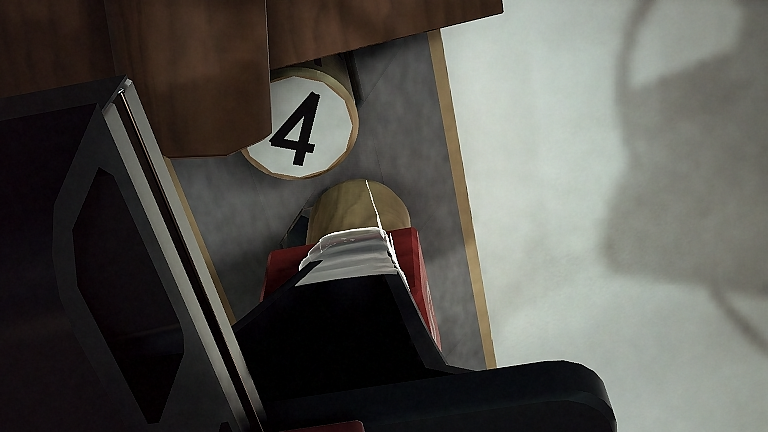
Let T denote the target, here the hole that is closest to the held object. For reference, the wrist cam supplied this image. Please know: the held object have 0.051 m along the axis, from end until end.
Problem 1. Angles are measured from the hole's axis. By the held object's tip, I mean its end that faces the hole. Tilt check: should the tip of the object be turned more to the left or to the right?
left
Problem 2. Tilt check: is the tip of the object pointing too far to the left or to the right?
right
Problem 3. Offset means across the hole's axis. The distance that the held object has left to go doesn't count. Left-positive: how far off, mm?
-6.3 mm
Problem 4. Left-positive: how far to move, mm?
6.3 mm
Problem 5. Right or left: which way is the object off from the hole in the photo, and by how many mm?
Right, 6.3 mm
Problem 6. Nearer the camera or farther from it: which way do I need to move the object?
Farther from it.
